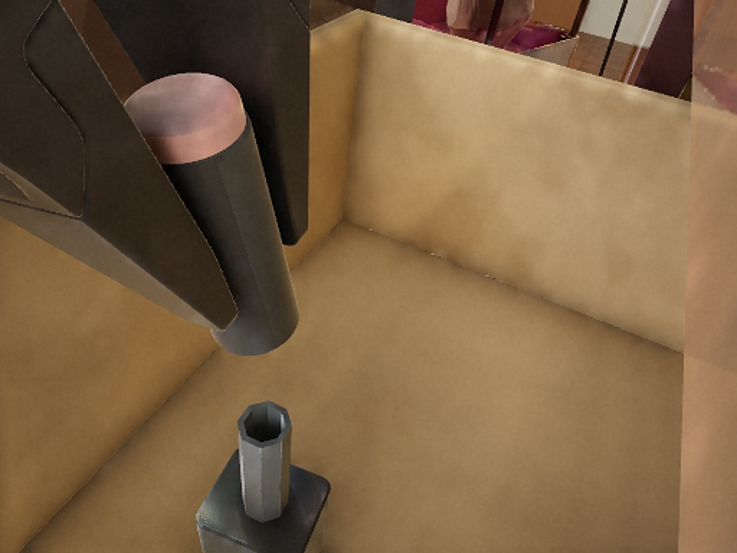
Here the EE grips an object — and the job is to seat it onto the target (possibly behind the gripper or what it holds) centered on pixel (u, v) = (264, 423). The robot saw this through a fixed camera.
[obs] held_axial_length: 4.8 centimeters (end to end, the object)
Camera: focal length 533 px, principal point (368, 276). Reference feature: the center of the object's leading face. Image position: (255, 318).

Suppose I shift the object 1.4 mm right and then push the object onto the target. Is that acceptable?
Not yet. Swing the object's back end 10.7° right and 6.5° away from the camera, pivoting on its lower end. Then make that move, and push it straight on.
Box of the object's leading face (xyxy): [211, 284, 299, 355]
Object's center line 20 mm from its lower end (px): (230, 247)
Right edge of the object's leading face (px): (299, 311)
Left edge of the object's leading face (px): (211, 324)
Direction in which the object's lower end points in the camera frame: [0.05, 0.64, 0.77]
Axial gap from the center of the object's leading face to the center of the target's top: 36.1 mm
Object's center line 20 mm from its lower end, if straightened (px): (253, 237)
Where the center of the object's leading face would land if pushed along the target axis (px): (258, 421)
